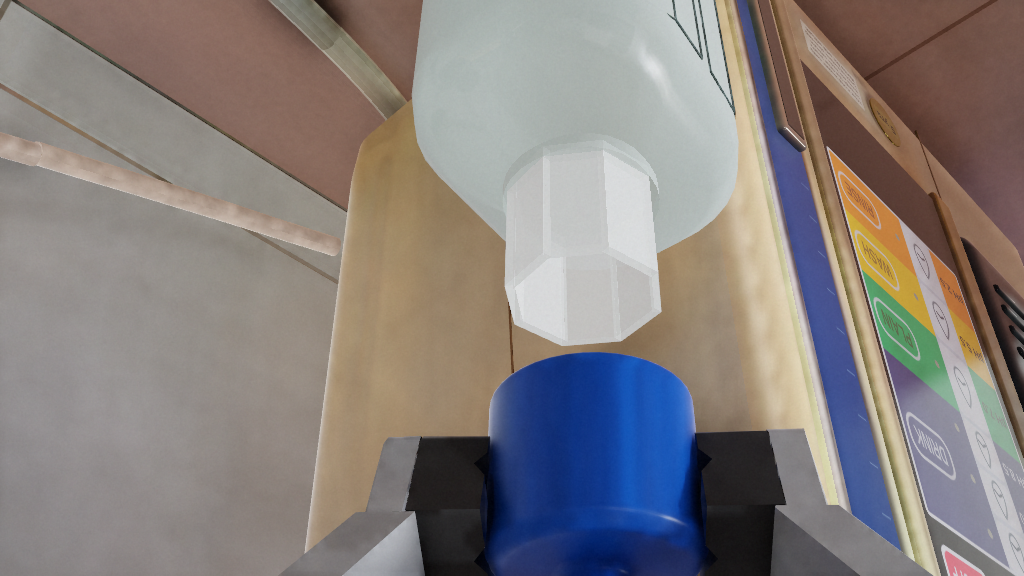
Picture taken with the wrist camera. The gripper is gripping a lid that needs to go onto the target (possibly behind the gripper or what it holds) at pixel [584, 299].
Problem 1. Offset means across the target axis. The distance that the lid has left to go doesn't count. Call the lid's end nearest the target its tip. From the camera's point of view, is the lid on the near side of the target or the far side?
The far side.

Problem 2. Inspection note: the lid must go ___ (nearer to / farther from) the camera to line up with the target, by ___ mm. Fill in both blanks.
Nearer to, 7.7 mm
